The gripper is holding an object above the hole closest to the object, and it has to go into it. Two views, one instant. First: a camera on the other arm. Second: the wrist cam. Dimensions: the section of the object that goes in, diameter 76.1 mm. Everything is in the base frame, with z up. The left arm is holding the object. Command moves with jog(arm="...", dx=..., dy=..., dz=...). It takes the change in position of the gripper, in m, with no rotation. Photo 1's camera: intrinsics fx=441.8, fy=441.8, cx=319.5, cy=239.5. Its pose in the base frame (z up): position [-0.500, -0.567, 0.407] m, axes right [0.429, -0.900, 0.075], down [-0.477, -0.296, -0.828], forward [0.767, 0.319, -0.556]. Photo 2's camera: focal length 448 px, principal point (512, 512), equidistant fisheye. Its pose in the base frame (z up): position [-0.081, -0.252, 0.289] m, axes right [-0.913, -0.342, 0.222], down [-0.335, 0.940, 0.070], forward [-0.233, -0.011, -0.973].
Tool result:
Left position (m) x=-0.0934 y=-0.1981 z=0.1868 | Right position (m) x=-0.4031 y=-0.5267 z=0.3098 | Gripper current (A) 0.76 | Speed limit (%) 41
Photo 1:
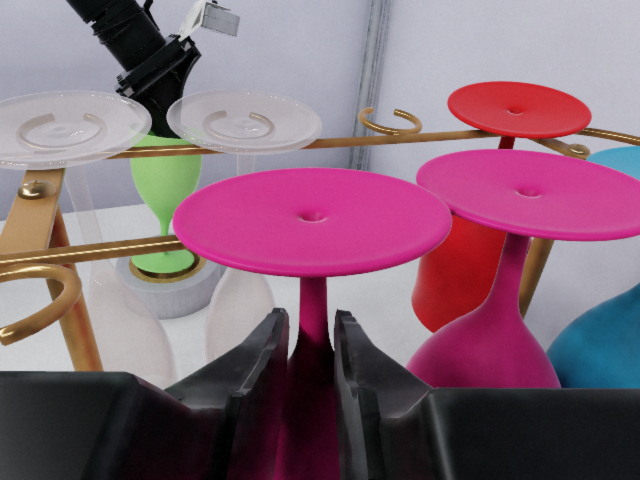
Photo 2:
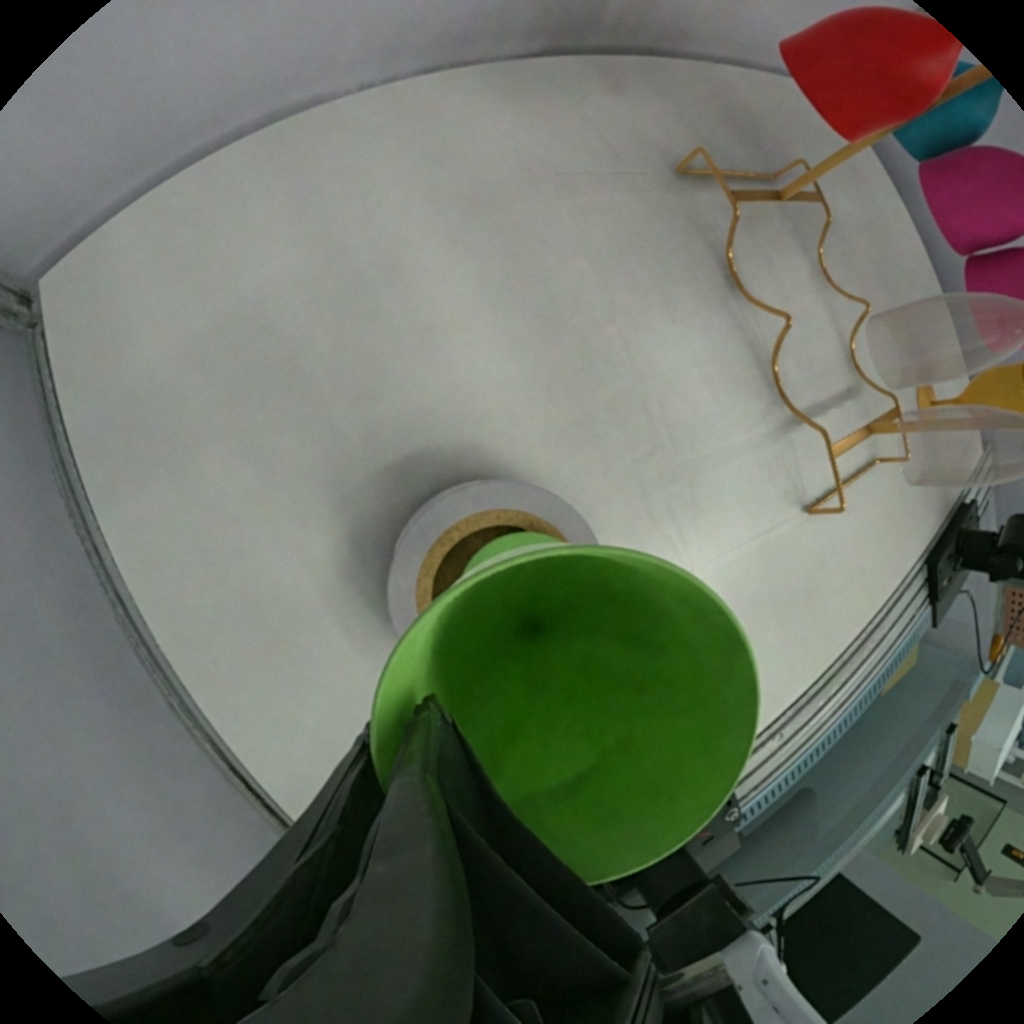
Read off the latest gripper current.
0.76 A

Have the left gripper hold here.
jog(arm="left", dx=0.0000, dy=0.0000, dz=0.0000)
